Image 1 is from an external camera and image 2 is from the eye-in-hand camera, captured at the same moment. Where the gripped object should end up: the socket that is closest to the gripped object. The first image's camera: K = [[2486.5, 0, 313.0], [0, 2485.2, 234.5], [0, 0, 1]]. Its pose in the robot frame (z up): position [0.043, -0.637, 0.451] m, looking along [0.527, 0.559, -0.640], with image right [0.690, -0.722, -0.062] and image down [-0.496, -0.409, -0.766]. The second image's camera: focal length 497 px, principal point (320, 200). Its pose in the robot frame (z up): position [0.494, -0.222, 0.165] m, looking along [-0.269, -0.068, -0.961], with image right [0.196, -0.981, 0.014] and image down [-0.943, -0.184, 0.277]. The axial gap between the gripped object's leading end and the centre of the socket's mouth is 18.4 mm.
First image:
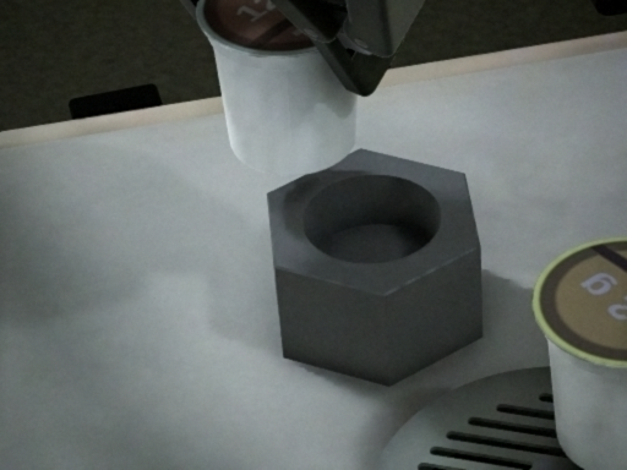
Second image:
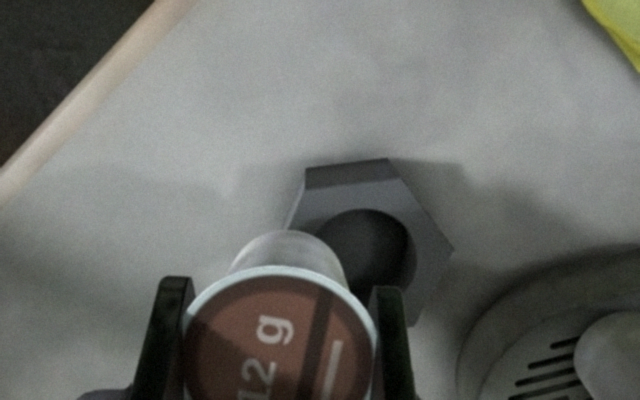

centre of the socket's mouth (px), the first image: (371, 218)
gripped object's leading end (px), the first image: (293, 139)
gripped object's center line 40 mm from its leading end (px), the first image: (285, 22)
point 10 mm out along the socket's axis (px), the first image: (370, 190)
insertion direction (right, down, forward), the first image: [0.06, 0.77, 0.64]
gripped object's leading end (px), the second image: (287, 282)
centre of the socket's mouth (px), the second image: (361, 261)
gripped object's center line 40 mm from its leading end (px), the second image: (279, 351)
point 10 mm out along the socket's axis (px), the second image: (364, 273)
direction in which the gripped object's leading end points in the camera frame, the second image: [-0.01, -0.25, 0.97]
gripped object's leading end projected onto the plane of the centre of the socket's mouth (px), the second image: (290, 259)
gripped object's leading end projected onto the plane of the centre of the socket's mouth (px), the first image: (298, 189)
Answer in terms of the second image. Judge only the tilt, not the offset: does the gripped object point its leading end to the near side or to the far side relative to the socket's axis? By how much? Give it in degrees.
far side, 1°
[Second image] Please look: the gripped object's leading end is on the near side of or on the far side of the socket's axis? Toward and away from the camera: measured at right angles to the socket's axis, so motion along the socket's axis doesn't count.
near side
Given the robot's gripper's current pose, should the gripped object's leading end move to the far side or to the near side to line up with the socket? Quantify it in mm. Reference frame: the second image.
far side, 2.6 mm
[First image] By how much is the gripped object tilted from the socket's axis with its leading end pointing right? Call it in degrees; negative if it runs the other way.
-1
